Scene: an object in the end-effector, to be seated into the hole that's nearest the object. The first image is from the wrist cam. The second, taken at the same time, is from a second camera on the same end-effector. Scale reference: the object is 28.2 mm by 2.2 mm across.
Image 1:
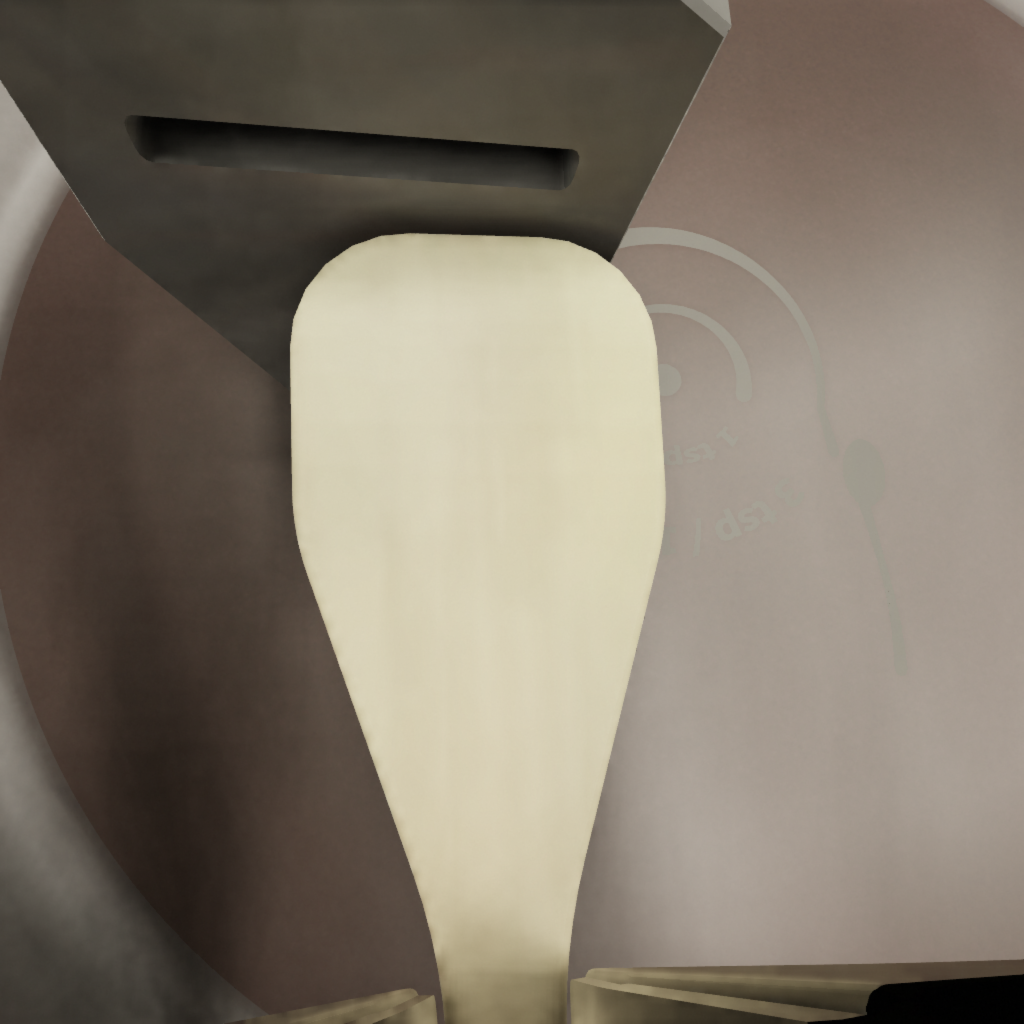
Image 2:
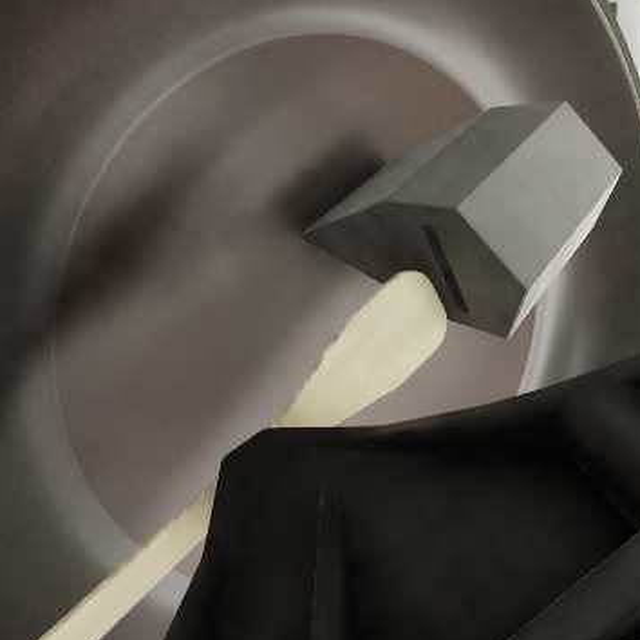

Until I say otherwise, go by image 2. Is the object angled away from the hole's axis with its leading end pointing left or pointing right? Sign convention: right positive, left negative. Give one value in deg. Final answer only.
+3.9

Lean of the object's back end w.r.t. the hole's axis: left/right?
left

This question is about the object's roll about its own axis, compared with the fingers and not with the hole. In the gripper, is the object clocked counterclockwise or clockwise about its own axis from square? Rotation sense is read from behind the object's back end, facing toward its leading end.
clockwise

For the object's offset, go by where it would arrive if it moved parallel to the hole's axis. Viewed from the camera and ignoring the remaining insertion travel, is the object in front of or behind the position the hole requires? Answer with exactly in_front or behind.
behind

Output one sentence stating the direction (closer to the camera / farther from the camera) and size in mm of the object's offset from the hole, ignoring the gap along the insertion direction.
The object is 9.9 mm farther from the camera.

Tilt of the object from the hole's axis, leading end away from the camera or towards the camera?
towards

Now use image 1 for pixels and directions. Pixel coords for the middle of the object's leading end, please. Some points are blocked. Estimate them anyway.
(475, 238)

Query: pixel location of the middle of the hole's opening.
(363, 155)

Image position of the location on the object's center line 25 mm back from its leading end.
(487, 557)

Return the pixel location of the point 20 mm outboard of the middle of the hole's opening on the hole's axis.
(361, 427)

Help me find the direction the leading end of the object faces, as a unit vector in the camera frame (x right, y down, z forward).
[-0.04, -0.99, 0.10]

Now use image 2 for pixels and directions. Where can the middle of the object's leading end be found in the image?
(436, 295)

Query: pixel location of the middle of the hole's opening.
(446, 271)

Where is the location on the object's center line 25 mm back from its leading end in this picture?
(370, 357)

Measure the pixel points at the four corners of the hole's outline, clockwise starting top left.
(420, 223), (432, 225), (470, 314), (458, 310)

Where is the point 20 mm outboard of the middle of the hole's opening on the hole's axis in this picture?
(397, 323)

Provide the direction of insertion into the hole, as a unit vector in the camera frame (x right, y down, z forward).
[0.63, -0.61, 0.48]

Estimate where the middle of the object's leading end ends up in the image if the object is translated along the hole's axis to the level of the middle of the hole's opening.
(440, 290)

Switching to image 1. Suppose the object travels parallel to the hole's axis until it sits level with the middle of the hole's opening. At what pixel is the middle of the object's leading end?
(474, 214)

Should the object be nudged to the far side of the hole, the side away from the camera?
No

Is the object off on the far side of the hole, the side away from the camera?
Yes
